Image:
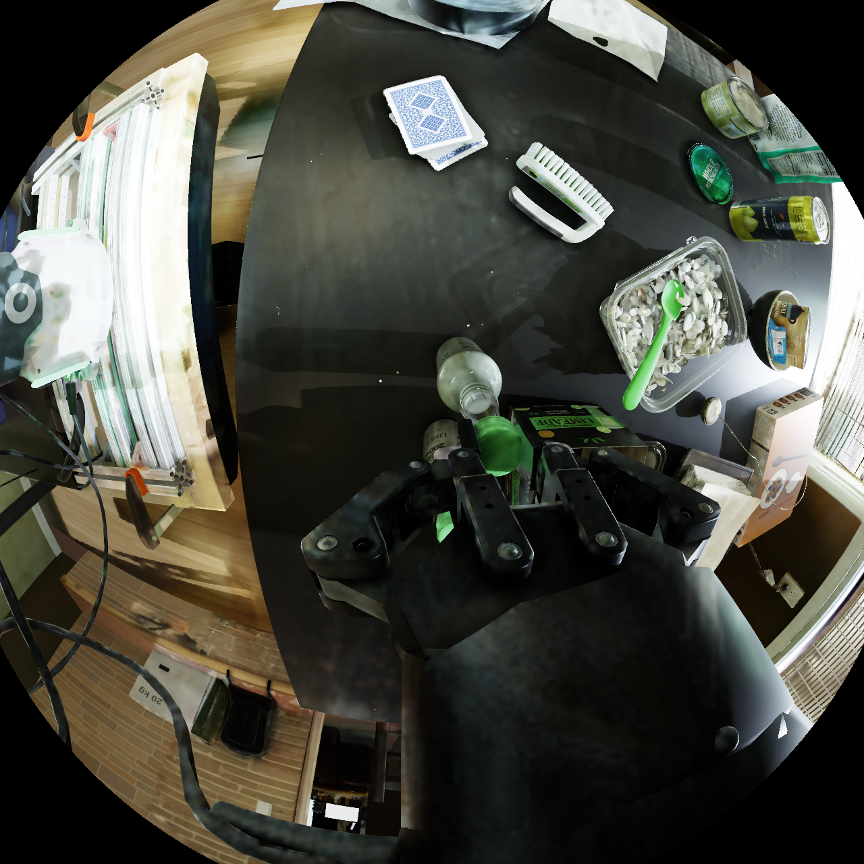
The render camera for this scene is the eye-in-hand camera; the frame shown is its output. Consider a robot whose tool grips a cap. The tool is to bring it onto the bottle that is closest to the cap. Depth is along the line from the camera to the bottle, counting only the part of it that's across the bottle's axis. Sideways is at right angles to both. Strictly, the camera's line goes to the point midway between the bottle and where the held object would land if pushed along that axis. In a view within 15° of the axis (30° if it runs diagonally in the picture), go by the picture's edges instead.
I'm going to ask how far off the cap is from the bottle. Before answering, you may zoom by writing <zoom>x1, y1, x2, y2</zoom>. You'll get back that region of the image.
<zoom>440, 360, 550, 470</zoom>
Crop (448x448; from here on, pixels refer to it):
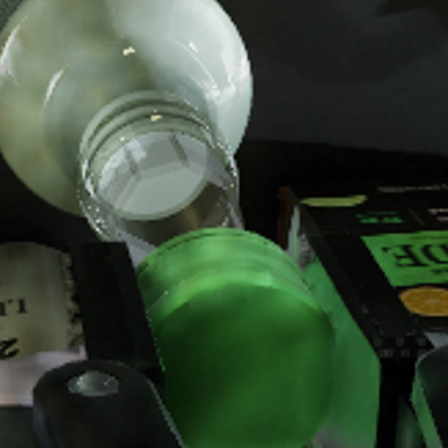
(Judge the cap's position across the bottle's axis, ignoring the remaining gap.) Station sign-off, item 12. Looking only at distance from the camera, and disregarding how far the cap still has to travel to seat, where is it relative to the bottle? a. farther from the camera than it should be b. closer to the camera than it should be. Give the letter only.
a
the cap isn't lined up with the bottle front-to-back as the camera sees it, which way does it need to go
forward, toward the camera
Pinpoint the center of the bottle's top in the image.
(176, 226)
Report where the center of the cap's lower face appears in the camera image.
(212, 319)
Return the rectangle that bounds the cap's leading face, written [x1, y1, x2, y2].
[114, 226, 309, 406]
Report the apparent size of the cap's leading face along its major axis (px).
198
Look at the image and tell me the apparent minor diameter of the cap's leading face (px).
176
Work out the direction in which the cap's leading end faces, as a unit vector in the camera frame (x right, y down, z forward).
[-0.01, -0.41, 0.91]
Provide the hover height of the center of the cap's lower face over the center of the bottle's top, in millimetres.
25
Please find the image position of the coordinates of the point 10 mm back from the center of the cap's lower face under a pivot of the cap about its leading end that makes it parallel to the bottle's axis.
(227, 355)
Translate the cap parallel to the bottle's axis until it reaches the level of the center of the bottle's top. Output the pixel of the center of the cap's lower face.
(181, 243)
